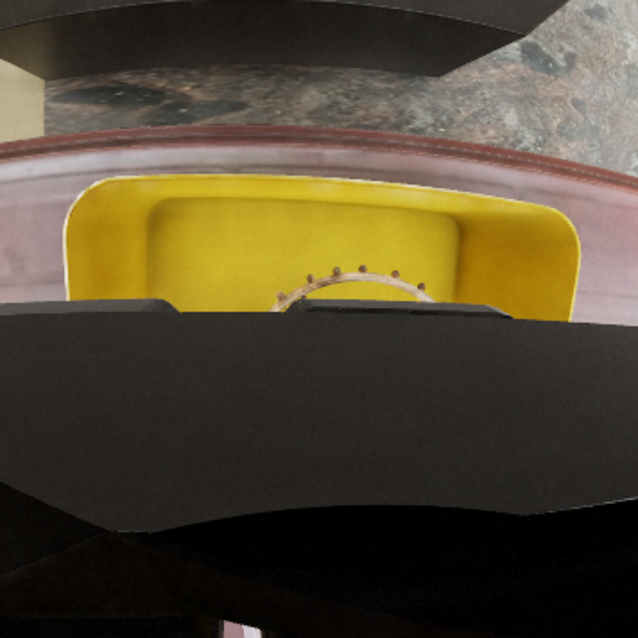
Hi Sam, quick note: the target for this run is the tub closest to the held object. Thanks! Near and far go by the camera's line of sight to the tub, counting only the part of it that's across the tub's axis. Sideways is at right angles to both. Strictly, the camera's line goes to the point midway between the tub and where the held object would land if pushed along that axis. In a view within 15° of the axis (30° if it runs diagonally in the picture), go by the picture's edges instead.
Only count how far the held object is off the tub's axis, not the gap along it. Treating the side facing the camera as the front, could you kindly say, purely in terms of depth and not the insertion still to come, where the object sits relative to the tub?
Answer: Behind it
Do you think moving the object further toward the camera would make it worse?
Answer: No
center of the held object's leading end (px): (352, 388)
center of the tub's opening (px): (340, 360)
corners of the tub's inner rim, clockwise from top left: (68, 183), (583, 219), (523, 489), (97, 497)
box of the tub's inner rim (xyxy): [68, 183, 583, 497]
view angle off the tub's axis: 23°
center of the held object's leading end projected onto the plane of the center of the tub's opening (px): (349, 382)
